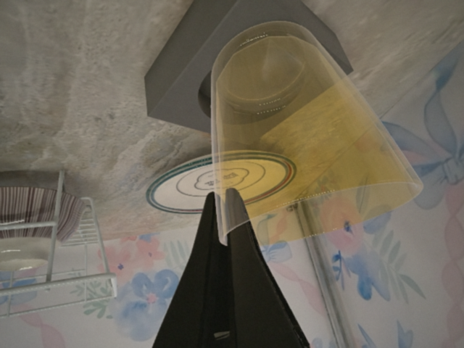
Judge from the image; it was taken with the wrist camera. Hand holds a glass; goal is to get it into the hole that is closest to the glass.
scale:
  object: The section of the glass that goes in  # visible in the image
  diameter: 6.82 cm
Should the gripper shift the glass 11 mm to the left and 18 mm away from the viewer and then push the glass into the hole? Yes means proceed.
Yes. It's already straight, so go ahead.
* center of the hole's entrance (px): (251, 92)
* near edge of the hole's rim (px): (237, 53)
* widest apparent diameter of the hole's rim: 111 px
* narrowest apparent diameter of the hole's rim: 71 px
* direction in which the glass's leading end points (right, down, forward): [-0.20, -0.89, 0.41]
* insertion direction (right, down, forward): [-0.19, -0.90, 0.39]
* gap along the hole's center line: 1 mm
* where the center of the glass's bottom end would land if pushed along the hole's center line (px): (263, 68)
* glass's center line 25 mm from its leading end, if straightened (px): (274, 104)
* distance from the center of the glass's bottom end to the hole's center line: 21 mm
